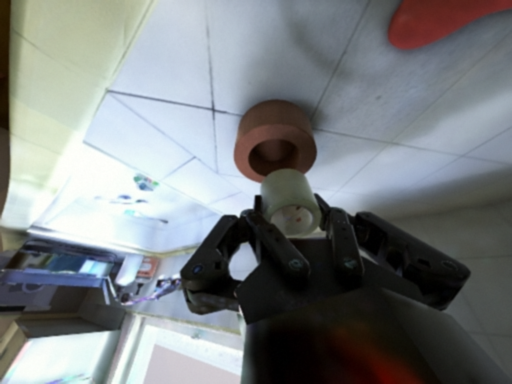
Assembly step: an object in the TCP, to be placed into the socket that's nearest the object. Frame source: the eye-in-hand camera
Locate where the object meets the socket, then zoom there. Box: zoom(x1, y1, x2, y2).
zoom(200, 60, 370, 230)
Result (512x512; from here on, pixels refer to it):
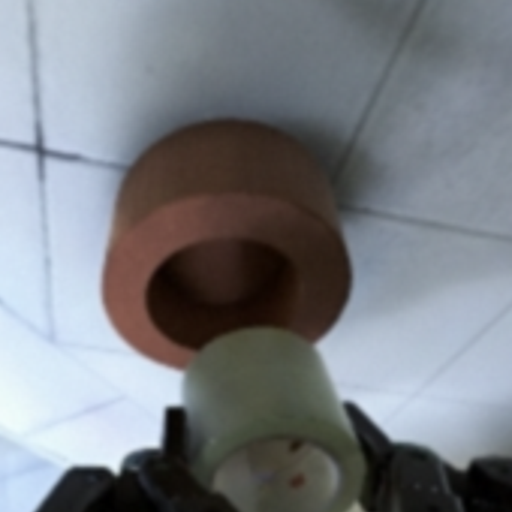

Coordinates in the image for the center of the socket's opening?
(223, 303)

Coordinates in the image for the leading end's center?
(253, 391)

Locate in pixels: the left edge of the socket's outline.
(145, 310)

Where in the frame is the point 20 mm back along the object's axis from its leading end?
(260, 426)

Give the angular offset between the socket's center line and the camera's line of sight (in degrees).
45

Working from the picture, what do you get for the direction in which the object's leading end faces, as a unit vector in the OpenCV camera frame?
[0.01, -0.62, 0.79]

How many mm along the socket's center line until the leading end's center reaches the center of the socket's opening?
21.3 mm

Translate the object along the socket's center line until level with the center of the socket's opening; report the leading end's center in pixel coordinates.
(250, 348)

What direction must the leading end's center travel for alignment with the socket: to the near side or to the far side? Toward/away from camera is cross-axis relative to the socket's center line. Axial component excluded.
Near side

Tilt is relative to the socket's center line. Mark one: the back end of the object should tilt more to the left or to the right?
left

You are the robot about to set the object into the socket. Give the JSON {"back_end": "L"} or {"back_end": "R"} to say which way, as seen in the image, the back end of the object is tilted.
{"back_end": "R"}

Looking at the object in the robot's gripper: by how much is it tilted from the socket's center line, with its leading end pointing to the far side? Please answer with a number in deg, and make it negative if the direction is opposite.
17

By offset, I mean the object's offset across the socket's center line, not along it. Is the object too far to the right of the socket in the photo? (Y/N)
Y

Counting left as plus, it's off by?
-9.3 mm
